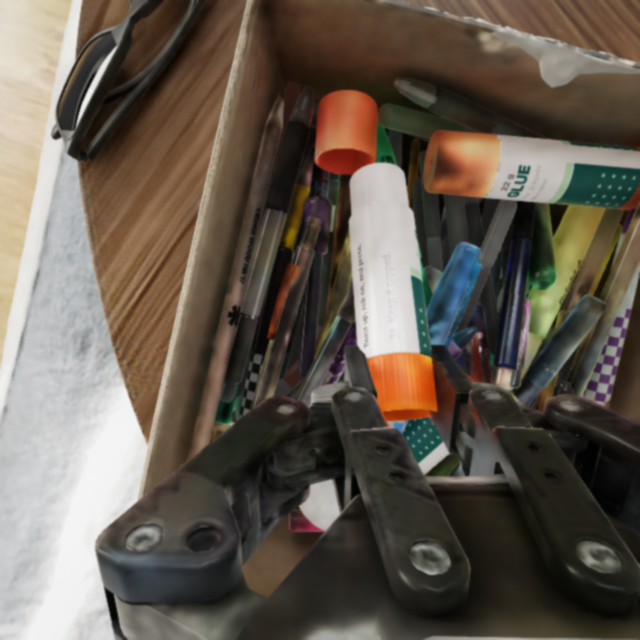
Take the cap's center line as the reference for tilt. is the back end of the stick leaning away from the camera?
no
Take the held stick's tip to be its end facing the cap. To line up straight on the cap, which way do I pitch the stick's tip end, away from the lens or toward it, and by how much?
Toward the lens, 15°
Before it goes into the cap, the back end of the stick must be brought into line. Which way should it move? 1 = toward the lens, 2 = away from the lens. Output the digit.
2
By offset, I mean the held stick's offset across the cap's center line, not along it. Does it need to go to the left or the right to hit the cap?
left
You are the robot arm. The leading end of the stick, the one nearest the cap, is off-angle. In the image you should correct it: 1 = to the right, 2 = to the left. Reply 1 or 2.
1
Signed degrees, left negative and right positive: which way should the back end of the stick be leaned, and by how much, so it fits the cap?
-6°
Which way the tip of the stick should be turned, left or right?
It should be turned to the right.
